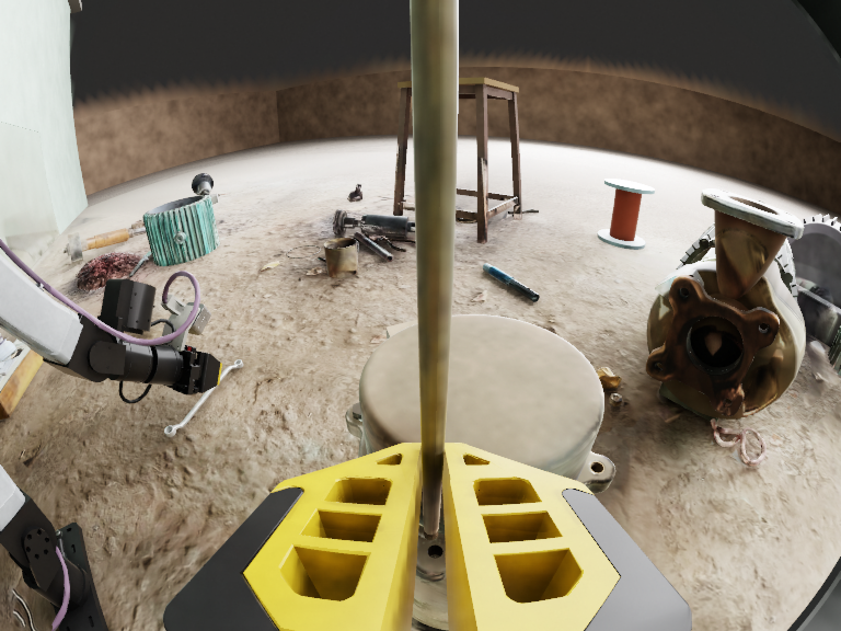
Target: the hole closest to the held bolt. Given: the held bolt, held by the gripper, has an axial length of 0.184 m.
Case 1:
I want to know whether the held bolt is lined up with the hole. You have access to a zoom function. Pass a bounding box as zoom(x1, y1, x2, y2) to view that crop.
zoom(370, 480, 480, 590)
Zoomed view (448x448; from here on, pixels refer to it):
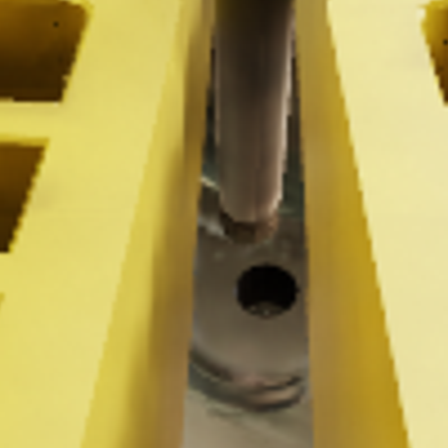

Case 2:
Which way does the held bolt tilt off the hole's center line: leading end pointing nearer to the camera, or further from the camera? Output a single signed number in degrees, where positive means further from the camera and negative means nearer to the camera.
+8

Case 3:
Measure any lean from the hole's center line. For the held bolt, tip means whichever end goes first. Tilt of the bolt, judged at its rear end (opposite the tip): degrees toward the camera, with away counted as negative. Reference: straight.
8°

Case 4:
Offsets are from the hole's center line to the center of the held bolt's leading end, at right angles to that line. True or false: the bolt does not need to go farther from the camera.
True

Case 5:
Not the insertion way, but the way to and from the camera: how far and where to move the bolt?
4 mm closer to the camera

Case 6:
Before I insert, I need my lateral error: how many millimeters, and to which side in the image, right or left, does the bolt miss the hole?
2 mm, left

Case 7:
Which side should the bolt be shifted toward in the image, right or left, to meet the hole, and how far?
Right, 2 mm

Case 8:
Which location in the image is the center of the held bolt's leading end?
[249, 221]

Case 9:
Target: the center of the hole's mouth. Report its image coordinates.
[266, 290]

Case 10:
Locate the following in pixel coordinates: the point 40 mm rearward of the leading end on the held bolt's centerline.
[253, 47]

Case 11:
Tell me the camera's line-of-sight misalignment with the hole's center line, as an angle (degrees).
24 deg

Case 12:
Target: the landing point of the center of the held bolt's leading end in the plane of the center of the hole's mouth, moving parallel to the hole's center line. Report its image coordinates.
[248, 257]

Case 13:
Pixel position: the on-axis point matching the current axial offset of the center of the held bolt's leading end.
[267, 255]
